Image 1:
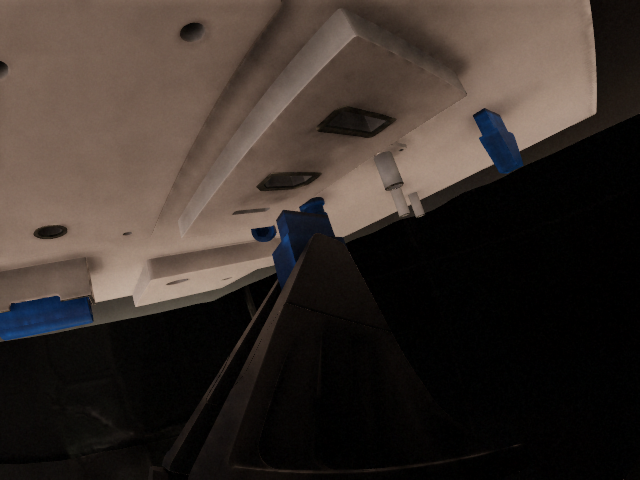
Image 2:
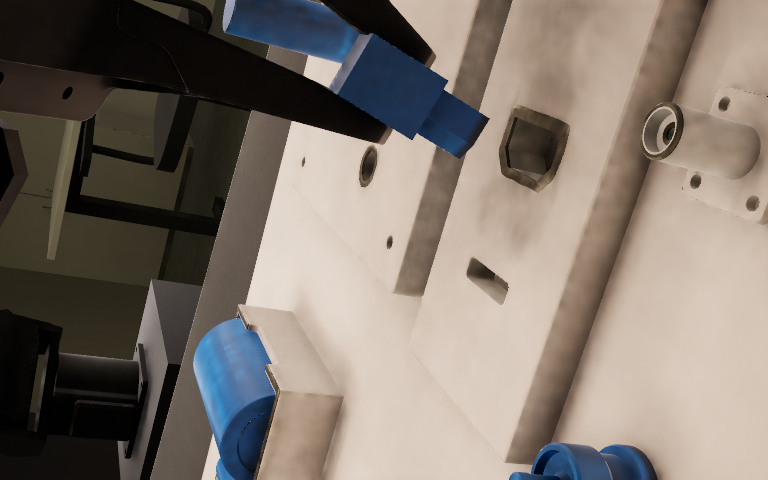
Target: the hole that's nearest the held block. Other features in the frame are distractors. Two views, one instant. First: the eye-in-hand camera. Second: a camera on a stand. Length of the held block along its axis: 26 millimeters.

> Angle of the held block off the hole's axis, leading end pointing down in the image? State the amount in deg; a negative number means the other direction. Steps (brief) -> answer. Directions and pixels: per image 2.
Leading end at (465,135)
20 mm back along its center line: (375,78)
If it were straight, that would be at (367,111)
The difference has a component of 33.9 px up in the image
At about 5.63 px/mm, that's 33.9 / 5.63 = 6.0 mm
Its back end leans asin(6.0 / 20) = 17° that way, so its leading end points down in the image
Final answer: 17
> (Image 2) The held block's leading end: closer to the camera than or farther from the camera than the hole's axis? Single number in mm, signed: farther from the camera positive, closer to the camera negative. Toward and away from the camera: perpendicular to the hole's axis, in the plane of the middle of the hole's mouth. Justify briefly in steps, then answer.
Image 2: leading end at (465,135), hole at (529,149)
Image 1: leading end at (300,220), hole at (287,182)
Let g be the gap along the axis, d the offset away from image 2's camera, and s the offset downward in image 2
s ≈ 0.2 mm
In image 2 it looks 12.2 mm out along the axis: 0.85 g + 0.52 d = 12.2
In image 1 it looks 0.3 mm across the axis (right is positive): -0.84 d - 0.54 s = 0.3
Solving: g = 14.7 mm, d = -0.5 mm
Final answer: -0.5
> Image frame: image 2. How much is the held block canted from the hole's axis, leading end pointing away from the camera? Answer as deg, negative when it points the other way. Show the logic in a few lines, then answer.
If it were straight, the held block would be seen about 63° from end-on
It's seen about 75° from end-on
Its back end leans 75 - 63 = 12° farther from the camera, so its leading end points closer to the camera
Final answer: -12
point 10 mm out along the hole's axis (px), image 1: (295,208)
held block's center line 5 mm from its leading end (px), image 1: (303,232)
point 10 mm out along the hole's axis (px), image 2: (485,139)
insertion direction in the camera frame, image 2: [0.90, 0.16, 0.39]
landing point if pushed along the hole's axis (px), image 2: (530,150)
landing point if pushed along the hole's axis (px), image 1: (288,182)
